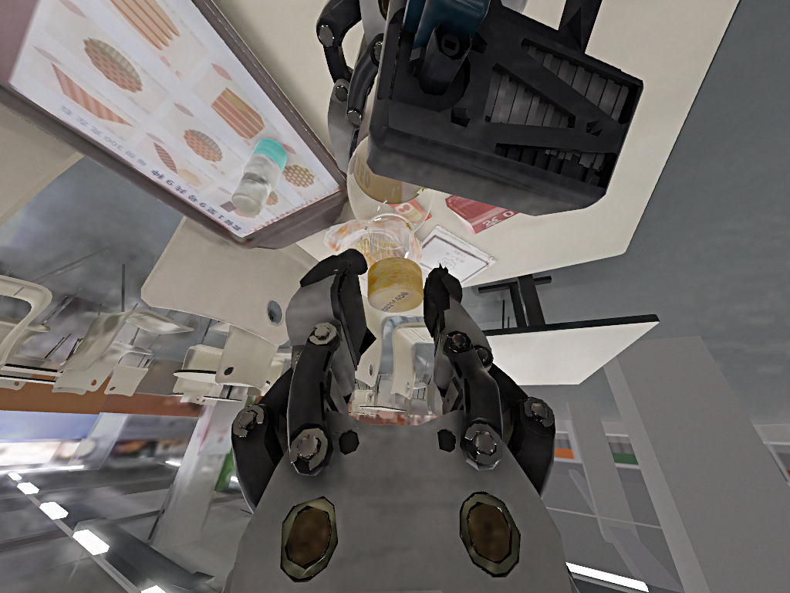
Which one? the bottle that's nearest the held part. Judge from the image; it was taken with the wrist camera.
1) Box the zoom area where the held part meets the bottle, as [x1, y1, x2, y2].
[330, 220, 440, 330]
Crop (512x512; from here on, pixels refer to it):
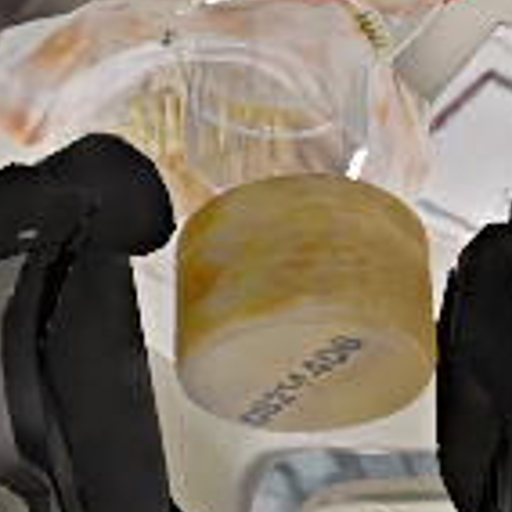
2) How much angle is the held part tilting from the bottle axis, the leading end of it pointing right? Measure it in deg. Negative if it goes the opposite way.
-3
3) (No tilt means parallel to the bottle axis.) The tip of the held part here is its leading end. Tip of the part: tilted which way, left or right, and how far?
3° to the left
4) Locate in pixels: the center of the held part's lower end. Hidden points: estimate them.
(301, 251)
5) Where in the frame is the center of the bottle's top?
(274, 155)
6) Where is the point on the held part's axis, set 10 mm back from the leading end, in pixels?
(304, 325)
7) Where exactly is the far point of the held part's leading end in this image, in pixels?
(297, 317)
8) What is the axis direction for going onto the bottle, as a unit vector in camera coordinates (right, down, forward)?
[0.03, -0.87, 0.48]
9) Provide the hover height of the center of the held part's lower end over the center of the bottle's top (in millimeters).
16.0 mm
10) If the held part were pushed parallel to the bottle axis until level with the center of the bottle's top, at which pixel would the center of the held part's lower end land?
(306, 142)
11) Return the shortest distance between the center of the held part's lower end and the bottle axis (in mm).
4.7 mm
